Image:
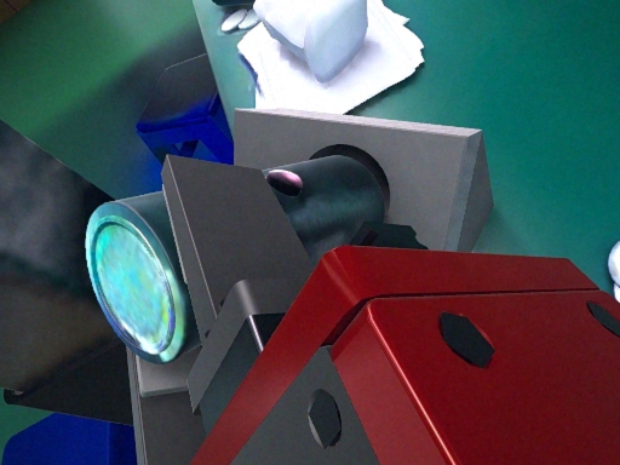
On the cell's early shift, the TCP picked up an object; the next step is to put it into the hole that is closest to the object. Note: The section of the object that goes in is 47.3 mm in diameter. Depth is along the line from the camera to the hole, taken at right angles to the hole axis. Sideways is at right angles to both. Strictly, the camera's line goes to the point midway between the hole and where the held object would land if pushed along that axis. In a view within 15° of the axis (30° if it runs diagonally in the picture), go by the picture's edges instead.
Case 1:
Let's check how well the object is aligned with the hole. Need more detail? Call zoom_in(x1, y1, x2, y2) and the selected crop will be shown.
zoom_in(170, 30, 550, 410)
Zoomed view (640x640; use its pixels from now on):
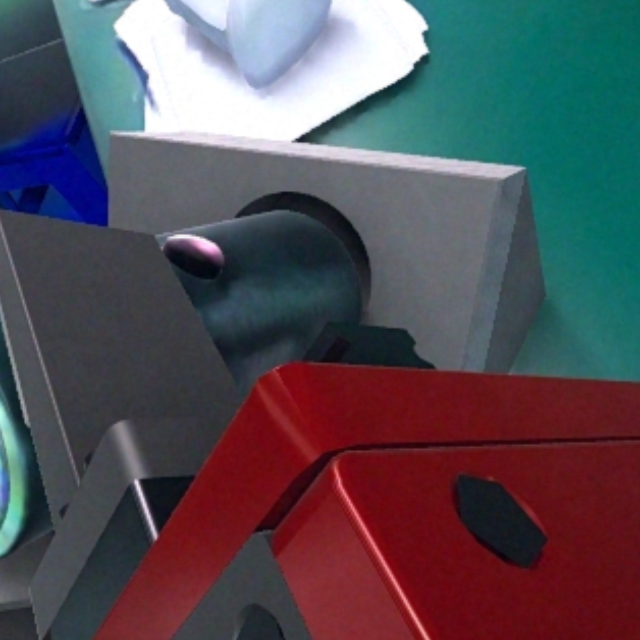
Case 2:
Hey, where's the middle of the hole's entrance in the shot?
(289, 277)
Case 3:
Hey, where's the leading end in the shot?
(289, 293)
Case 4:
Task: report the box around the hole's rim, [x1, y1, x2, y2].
[216, 191, 371, 357]
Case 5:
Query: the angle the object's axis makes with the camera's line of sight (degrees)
35°
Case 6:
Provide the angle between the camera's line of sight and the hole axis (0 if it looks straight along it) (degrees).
26°
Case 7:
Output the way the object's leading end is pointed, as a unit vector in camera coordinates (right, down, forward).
[0.59, -0.26, 0.76]
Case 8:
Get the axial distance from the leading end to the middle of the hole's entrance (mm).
3.6 mm
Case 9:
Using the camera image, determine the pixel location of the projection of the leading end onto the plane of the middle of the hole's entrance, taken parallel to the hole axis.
(294, 291)
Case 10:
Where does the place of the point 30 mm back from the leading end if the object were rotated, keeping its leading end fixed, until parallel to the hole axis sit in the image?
(241, 318)
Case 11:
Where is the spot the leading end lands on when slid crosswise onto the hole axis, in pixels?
(284, 279)
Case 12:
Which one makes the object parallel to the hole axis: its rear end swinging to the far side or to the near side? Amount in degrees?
near side, 8°
